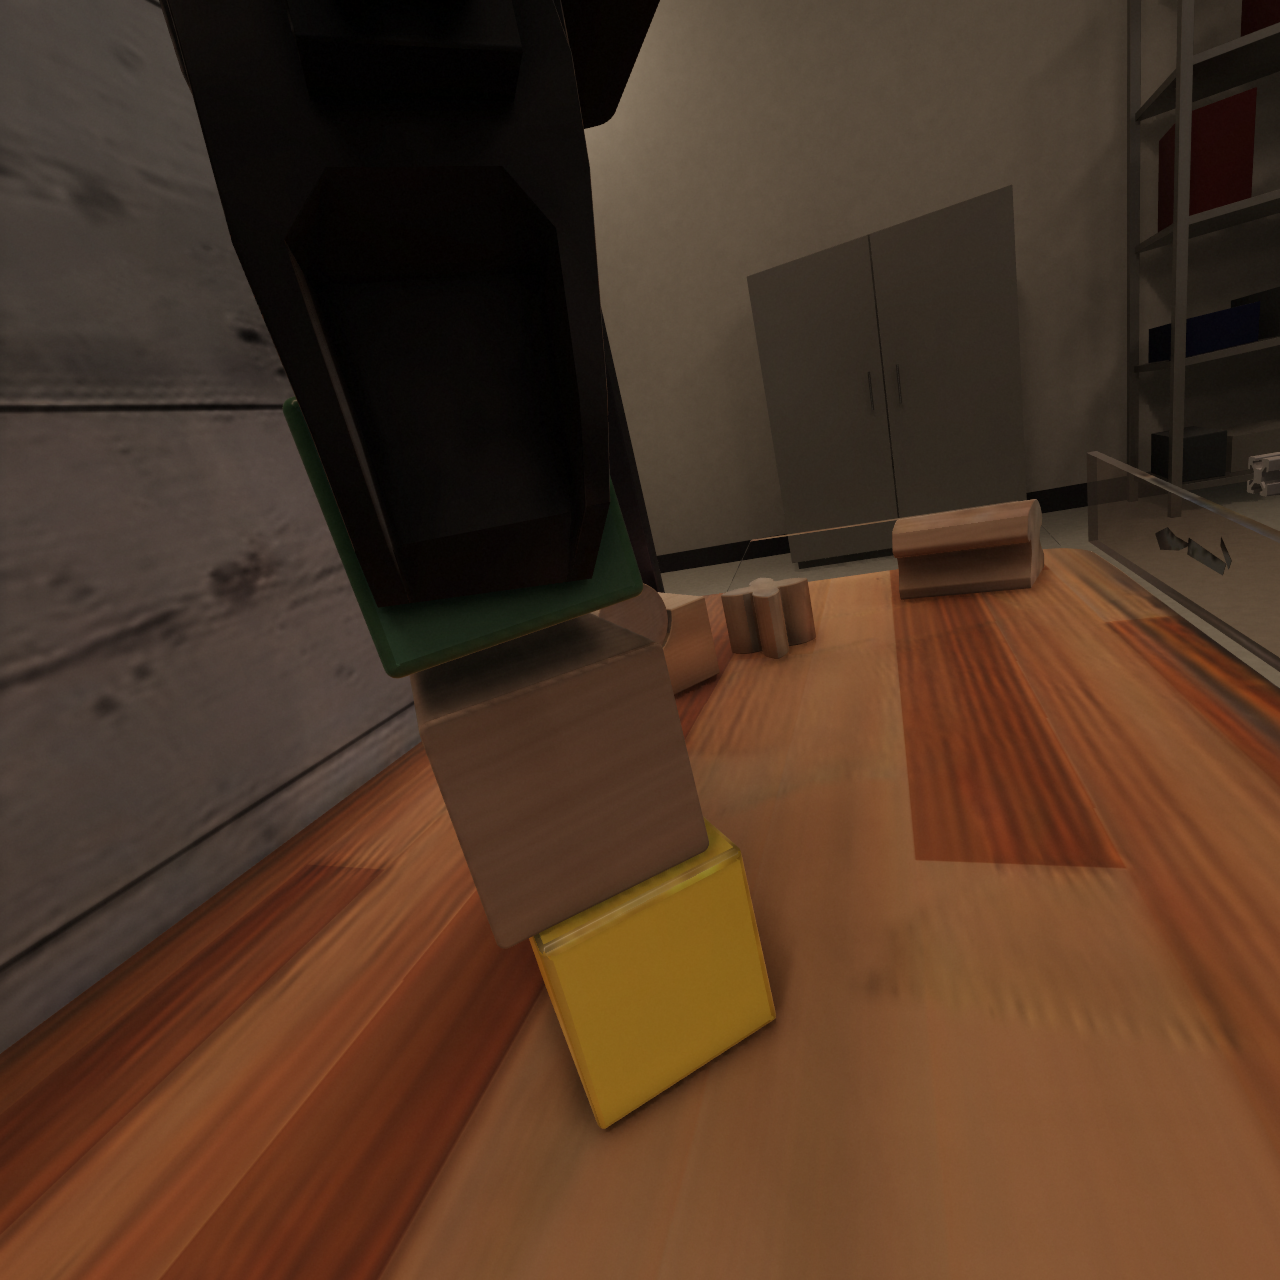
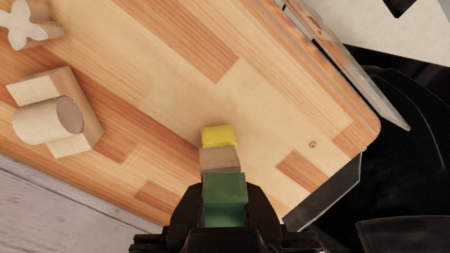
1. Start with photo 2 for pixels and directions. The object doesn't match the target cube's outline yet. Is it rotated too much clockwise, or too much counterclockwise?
It's rotated too much clockwise.

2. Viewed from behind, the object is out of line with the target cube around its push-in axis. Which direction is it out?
Clockwise

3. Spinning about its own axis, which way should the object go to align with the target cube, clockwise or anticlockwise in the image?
It should go anticlockwise.

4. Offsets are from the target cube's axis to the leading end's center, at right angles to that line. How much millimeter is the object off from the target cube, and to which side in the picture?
1.9 mm to the right

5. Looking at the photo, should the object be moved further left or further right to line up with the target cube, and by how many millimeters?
Further left, 1.9 mm

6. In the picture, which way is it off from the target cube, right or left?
right

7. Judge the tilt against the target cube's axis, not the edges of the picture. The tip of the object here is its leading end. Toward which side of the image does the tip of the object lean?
Right

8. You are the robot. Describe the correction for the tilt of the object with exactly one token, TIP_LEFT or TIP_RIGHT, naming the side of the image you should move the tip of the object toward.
TIP_LEFT

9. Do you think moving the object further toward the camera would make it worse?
No

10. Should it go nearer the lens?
Yes

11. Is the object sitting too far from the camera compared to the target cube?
Yes
